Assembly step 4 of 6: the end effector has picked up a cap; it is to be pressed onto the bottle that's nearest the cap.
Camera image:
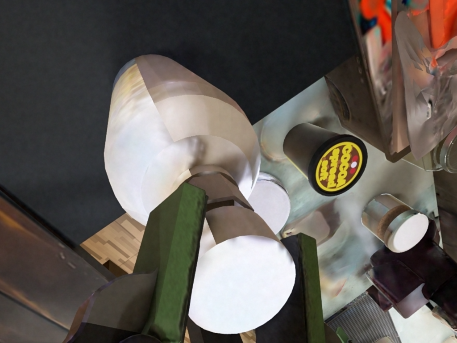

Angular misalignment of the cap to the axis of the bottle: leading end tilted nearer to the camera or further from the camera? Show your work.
Leading end at (225, 250)
20 mm back along its center line: (243, 290)
If it were straight, that would be at (247, 296)
The difference has a component of 6.5 px nearer to the camera
At about 2.31 px/mm, that's 6.5 / 2.31 = 2.8 mm
Its tail end leans asin(2.8 / 20) = 8° that way, so its leading end points further from the camera
Answer: Further

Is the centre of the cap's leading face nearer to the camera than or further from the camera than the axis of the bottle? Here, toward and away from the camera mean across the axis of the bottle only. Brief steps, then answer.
Leading end at (225, 250), bottle at (219, 229)
Gap along the axis ≈ 6.2 mm
Pushed straight on, it lands at (220, 238)
Its miss has a component of 8.7 px further from the camera
Scale that way ≈ 2.15 px/mm
Offset = 8.7 / 2.15 = 4.0 mm
Answer: Further
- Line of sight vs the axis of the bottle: 41°
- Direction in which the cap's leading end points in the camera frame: [-0.26, -0.32, 0.91]
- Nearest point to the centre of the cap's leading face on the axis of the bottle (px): (224, 240)
